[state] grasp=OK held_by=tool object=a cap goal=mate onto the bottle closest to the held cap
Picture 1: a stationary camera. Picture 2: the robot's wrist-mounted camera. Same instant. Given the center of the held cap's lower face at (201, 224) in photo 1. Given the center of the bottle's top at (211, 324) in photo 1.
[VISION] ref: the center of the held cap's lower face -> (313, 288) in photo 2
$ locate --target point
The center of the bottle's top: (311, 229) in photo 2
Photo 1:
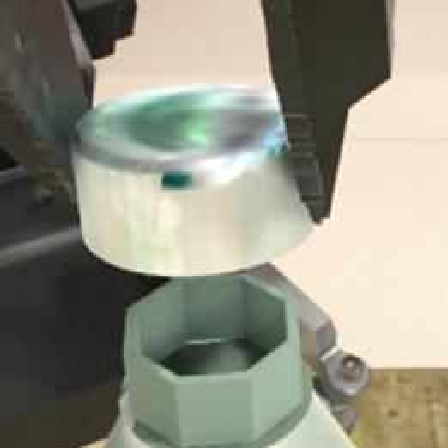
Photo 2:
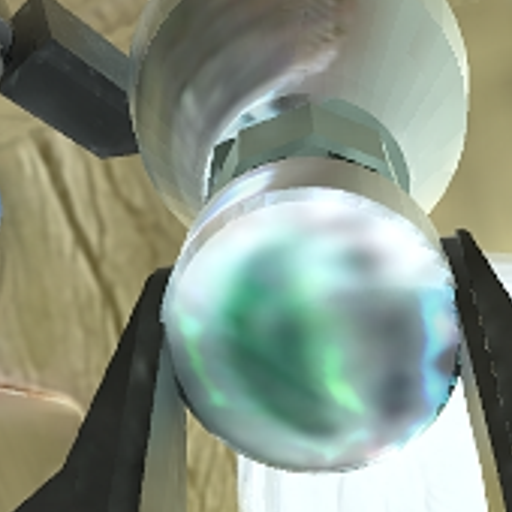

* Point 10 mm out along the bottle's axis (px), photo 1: (206, 264)
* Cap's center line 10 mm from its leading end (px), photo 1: (195, 152)
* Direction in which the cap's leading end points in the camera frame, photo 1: [0.01, 0.90, 0.43]
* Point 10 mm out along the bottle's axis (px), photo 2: (315, 267)
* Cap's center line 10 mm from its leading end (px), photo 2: (313, 323)
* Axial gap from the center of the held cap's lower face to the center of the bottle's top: 16.0 mm
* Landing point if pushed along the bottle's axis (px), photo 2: (306, 226)
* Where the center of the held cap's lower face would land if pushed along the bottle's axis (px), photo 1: (209, 321)
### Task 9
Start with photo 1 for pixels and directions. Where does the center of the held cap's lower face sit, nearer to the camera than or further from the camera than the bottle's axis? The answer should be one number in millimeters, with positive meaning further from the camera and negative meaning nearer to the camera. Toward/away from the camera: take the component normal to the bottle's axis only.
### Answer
0.6
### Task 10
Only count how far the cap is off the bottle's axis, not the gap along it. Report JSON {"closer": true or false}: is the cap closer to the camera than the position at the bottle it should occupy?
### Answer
{"closer": false}
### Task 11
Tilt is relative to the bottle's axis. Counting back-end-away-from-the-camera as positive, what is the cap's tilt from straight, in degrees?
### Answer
9 degrees
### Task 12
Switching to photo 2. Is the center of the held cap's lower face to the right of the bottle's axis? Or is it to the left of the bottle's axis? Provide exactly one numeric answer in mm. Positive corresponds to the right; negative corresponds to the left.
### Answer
-0.5
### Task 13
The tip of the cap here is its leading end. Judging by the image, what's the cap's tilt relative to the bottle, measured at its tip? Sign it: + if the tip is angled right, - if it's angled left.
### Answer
2°
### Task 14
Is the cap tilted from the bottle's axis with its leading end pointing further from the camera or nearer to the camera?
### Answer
Further
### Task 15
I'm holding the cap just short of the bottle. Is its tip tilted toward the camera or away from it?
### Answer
Away from the camera.
